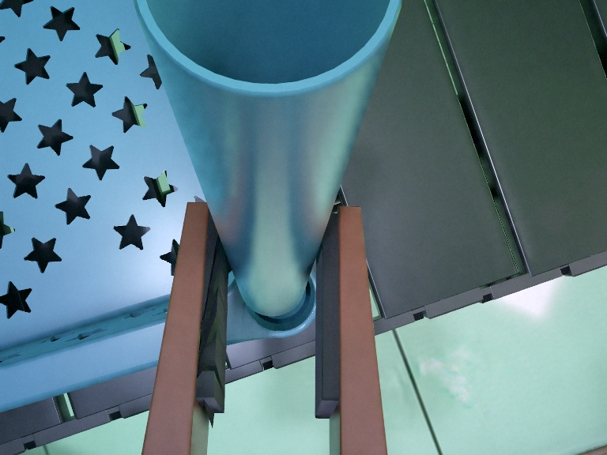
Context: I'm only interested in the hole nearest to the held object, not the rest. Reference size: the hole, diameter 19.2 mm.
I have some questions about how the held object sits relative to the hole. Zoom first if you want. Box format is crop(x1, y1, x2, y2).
crop(150, 225, 380, 455)
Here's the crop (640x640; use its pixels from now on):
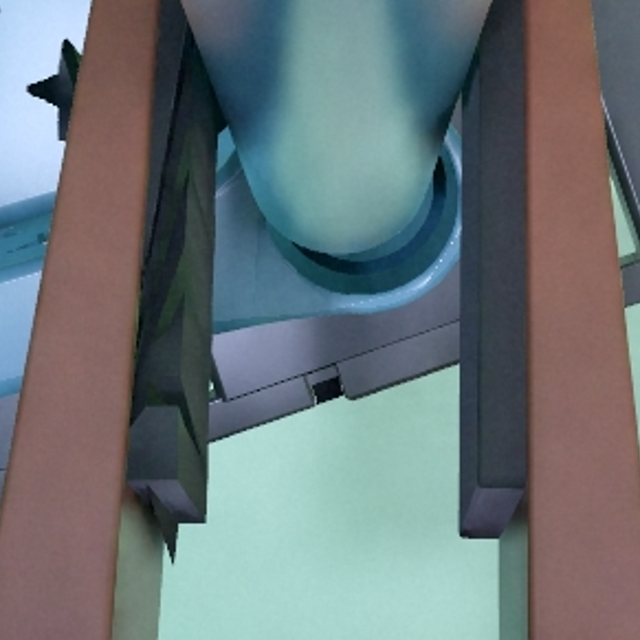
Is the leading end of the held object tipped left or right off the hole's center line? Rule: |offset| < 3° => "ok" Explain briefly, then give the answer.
Leading end at [339, 165]
50 mm back along its center line: [338, 30]
If it were straight, that would be at [338, 200]
The difference has a component of 1.0 px left
At about 14.27 px/mm, that's 1.0 / 14.27 = 0.1 mm
Its tail end leans asin(0.1 / 50) = 0° that way
Answer: ok
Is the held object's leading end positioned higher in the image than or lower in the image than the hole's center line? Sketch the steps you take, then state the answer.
Leading end at [339, 165], hole at [360, 197]
Gap along the axis ≈ 6.2 mm
Pushed straight in, it lands at [339, 162]
Its miss has a component of 35.1 px up in the image
Scale that way ≈ 10.04 px/mm
Offset = 35.1 / 10.04 = 3.5 mm
Answer: Higher
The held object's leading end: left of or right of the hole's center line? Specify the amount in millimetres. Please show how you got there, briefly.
Leading end at [339, 165], hole at [360, 197]
Gap along the axis ≈ 6.2 mm
Pushed straight in, it lands at [339, 162]
Its miss has a component of 21.0 px left
Scale that way ≈ 10.02 px/mm
Offset = 21.0 / 10.02 = 2.1 mm
Answer: Left, 2.1 mm
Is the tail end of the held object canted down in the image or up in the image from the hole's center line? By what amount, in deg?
Up, 14°
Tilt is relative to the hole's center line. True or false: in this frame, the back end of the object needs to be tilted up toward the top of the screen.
False
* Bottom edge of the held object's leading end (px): [339, 256]
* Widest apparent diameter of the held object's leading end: 183 px
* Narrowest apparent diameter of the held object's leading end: 178 px
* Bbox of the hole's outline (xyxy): [263, 100, 457, 294]
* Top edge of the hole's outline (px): [360, 99]
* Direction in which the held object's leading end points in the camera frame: [-0.04, 0.27, 0.96]
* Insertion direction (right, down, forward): [-0.05, 0.04, 1.00]
